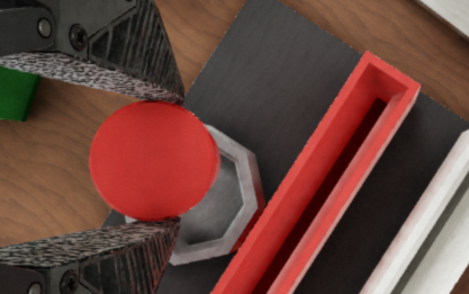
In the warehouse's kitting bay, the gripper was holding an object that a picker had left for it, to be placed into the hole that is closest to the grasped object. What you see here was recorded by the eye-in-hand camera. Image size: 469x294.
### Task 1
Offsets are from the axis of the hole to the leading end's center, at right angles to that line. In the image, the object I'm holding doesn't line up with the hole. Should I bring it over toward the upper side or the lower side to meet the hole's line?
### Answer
lower

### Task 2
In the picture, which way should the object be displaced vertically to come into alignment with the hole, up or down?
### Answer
Down

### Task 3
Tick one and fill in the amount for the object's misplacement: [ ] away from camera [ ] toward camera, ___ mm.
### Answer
Toward camera, 1.0 mm

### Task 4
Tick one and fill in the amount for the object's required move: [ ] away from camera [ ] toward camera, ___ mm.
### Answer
Away from camera, 1.0 mm

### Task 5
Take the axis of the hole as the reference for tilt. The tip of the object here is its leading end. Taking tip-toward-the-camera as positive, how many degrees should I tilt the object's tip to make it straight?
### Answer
7 degrees

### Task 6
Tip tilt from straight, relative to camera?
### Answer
7° away from the camera.

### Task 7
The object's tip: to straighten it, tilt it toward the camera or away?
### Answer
Toward, by 7°.
